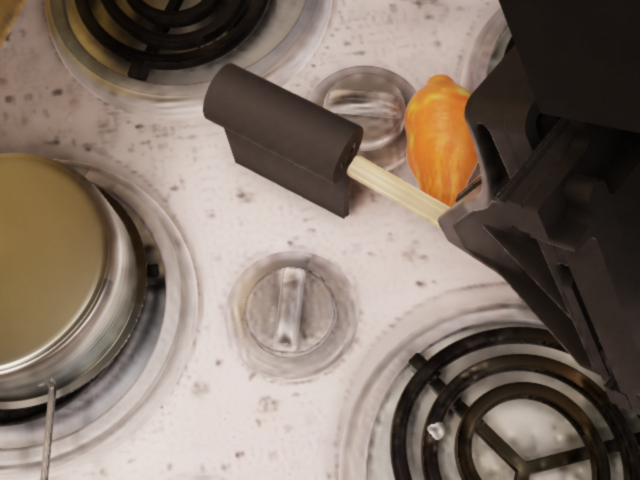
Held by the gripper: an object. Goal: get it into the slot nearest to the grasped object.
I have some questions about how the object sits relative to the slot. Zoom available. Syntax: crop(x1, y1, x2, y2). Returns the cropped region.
crop(320, 110, 420, 210)
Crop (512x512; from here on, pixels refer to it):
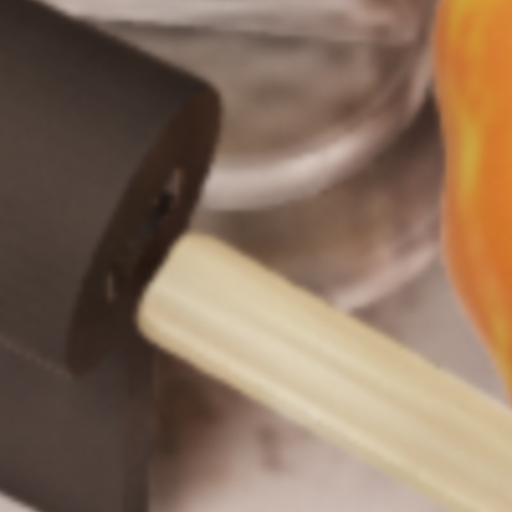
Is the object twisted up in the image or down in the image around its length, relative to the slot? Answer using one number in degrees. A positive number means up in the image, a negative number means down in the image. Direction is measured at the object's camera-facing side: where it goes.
-1
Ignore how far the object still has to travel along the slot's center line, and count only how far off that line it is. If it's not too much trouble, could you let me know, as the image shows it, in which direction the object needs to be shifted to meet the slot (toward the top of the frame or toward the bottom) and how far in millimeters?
Toward the top of the frame, 2.1 mm
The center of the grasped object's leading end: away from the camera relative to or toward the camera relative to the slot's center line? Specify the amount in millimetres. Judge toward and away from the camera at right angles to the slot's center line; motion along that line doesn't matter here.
toward, 0.8 mm
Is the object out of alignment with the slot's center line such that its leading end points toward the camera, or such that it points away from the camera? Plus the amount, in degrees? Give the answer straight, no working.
toward, 6°
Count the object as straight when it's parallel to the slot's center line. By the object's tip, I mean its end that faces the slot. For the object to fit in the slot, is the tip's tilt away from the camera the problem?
No
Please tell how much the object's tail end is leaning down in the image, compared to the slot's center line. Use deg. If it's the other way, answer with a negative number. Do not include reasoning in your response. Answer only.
+3
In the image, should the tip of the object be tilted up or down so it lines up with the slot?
down
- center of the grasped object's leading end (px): (160, 274)
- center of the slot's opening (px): (144, 234)
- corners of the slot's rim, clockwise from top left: (177, 170), (176, 197), (112, 298), (112, 272)
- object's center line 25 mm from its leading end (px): (468, 450)
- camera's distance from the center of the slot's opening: 29.4 cm
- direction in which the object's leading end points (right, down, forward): [-0.86, -0.50, 0.10]
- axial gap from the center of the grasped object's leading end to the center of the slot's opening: 2.5 mm
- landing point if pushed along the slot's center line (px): (129, 259)
